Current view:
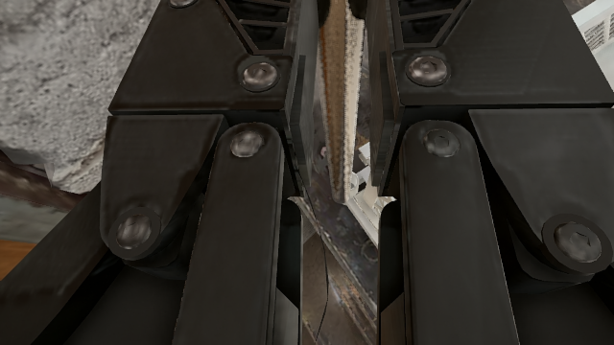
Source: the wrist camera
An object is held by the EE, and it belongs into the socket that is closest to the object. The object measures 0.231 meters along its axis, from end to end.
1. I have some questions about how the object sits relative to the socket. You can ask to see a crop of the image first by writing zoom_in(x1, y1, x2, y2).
zoom_in(290, 140, 390, 240)
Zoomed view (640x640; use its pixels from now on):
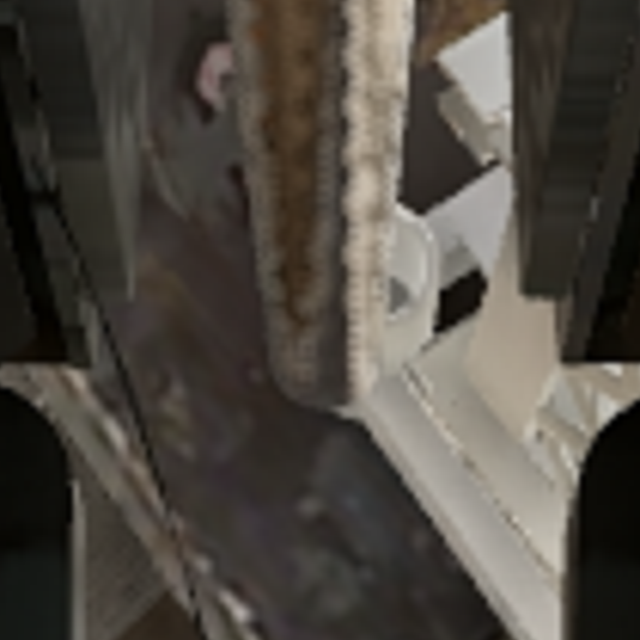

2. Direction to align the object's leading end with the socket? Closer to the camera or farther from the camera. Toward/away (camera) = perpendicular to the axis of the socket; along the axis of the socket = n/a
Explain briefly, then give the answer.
Lower end at [325, 354], socket at [371, 264]
Gap along the axis ≈ 13.3 mm
Pushed straight in, it lands at [326, 379]
Its miss has a component of 116.1 px closer to the camera
Scale that way ≈ 6.67 px/mm
Offset = 116.1 / 6.67 = 17.4 mm
Final answer: farther

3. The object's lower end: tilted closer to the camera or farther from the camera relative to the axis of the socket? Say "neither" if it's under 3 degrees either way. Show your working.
If it were straight, the object would be seen about 16° from end-on
It's seen about 15° from end-on
Its rear end leans 16 - 15 = 1° closer to the camera, so its lower end points farther from the camera
Final answer: neither

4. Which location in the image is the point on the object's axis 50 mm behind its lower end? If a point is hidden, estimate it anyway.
[323, 242]

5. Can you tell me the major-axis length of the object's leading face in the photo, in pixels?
114 px

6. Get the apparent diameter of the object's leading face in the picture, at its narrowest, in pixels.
110 px

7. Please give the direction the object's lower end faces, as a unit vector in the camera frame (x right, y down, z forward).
[0.11, 0.32, 0.94]

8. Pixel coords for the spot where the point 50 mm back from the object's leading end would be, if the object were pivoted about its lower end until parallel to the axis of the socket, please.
[321, 231]
